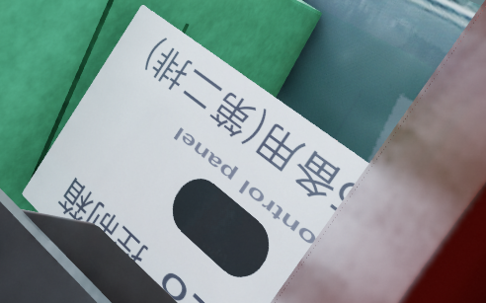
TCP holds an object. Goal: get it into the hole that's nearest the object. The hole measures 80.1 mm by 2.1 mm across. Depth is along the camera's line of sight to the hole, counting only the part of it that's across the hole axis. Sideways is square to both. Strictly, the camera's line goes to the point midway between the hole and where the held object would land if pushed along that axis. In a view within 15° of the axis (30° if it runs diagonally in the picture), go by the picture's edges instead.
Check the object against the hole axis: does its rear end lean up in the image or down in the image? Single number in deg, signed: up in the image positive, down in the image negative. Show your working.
Leading end at (81, 101)
50 mm back along its center line: (170, 179)
If it were straight, that would be at (170, 182)
The difference has a component of 2.1 px up in the image
At about 3.21 px/mm, that's 2.1 / 3.21 = 0.7 mm
Its rear end leans asin(0.7 / 50) = 1° that way, so its leading end points down in the image
Answer: 1
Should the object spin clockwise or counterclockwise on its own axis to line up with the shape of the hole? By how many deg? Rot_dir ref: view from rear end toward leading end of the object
12° counterclockwise
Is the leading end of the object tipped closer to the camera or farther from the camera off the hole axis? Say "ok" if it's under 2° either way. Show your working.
Leading end at (81, 101)
50 mm back along its center line: (170, 179)
If it were straight, that would be at (170, 182)
The difference has a component of 1.7 px closer to the camera
At about 1.81 px/mm, that's 1.7 / 1.81 = 0.9 mm
Its rear end leans asin(0.9 / 50) = 1° that way, so its leading end points farther from the camera
Answer: ok
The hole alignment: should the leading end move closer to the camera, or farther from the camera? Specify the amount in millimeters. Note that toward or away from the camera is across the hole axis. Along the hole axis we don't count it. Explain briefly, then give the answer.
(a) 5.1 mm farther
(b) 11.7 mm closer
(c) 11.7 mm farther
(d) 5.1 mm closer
Leading end at (81, 101), hole at (67, 99)
Gap along the axis ≈ 10.0 mm
Pushed straight in, it lands at (65, 86)
Its miss has a component of 10.8 px closer to the camera
Scale that way ≈ 2.13 px/mm
Offset = 10.8 / 2.13 = 5.1 mm
Answer: a
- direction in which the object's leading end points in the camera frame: [-0.71, -0.56, 0.43]
